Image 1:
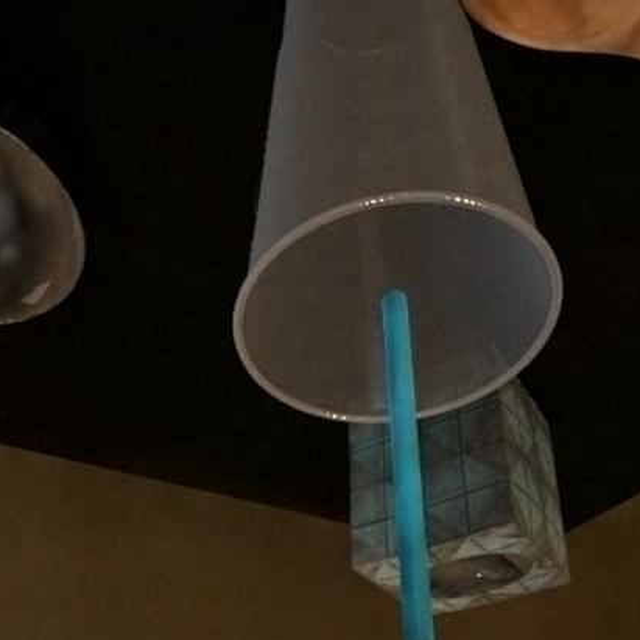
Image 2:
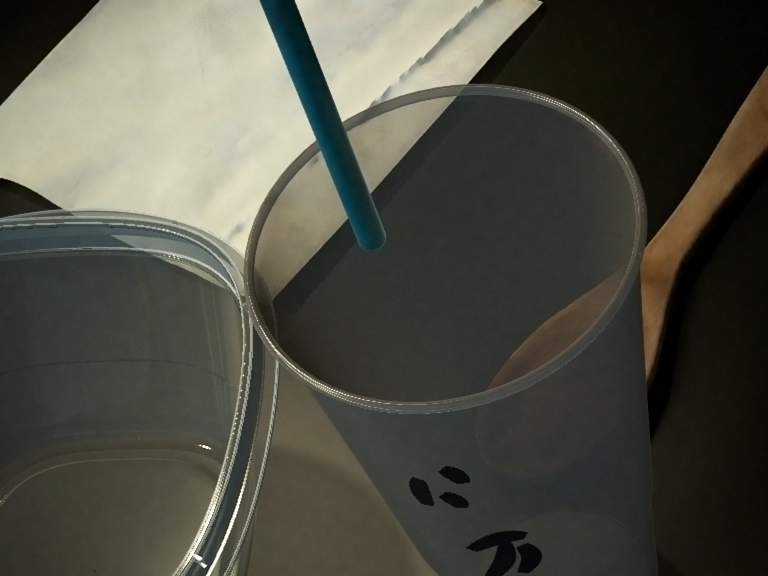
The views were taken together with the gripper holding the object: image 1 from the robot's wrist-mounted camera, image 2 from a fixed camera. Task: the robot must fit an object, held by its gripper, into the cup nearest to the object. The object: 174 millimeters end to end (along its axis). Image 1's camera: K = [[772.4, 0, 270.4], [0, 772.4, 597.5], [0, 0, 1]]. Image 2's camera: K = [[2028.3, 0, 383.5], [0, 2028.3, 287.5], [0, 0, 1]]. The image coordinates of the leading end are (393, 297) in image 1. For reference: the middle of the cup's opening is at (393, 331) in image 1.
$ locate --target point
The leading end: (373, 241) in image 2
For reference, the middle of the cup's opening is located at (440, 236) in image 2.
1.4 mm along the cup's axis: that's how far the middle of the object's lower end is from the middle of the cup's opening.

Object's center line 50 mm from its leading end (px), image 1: (404, 446)
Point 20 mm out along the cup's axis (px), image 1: (397, 385)
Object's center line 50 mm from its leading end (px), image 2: (317, 102)
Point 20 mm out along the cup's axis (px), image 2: (421, 182)
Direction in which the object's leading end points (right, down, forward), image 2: [0.24, 0.59, 0.77]
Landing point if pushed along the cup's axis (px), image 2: (374, 245)
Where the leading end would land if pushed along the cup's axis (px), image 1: (393, 293)

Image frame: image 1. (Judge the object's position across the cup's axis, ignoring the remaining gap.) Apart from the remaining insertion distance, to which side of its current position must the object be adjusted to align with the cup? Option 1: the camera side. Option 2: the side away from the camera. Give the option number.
2

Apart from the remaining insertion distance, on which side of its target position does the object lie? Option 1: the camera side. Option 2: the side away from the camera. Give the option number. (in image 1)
1

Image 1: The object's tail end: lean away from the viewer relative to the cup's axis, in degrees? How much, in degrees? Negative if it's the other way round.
0

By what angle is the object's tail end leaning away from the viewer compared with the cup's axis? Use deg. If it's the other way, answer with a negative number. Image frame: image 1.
0

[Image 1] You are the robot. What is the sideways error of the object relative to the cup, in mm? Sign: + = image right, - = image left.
+1 mm

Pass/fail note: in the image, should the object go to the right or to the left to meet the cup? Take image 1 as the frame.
To the left
